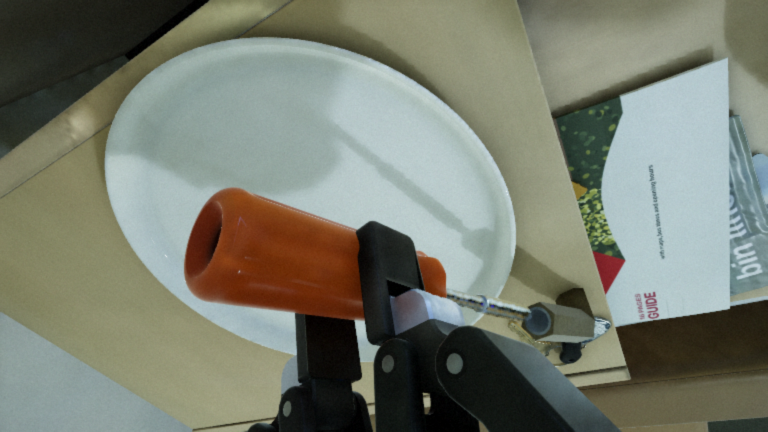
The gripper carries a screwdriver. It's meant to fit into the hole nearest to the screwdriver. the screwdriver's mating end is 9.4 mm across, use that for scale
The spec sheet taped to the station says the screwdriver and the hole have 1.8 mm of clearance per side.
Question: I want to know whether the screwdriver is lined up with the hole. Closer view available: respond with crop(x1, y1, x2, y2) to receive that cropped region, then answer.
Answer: crop(480, 270, 580, 370)
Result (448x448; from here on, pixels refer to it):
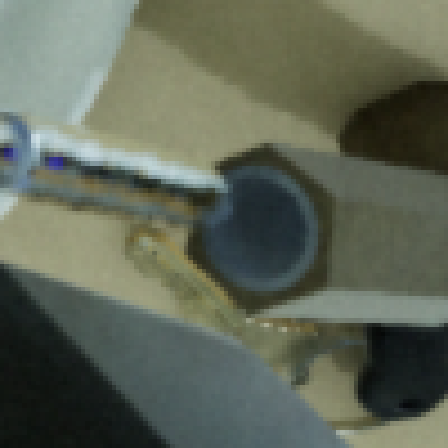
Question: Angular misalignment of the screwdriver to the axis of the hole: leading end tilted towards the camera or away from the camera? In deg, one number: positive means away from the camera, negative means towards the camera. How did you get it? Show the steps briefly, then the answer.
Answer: If it were straight, the screwdriver would be seen about 27° from end-on
It's seen about 24° from end-on
Its tail end leans 27 - 24 = 3° towards the camera, so its leading end points away from the camera
Answer: 3
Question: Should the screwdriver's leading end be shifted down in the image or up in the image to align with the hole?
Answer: Down
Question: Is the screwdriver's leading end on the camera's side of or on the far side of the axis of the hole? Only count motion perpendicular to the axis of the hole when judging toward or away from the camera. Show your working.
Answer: Leading end at (230, 204), hole at (257, 228)
Gap along the axis ≈ 0.3 mm
Pushed straight in, it lands at (231, 204)
Its miss has a component of 26.9 px away from the camera
Scale that way ≈ 7.44 px/mm
Offset = 26.9 / 7.44 = 3.6 mm
Answer: Far side
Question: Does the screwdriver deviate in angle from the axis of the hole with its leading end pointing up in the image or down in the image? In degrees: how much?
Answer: 2° down
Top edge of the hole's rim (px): (259, 176)
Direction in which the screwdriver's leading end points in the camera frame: [0.69, 0.28, 0.67]
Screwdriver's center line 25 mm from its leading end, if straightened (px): (130, 191)
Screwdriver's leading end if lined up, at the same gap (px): (256, 227)
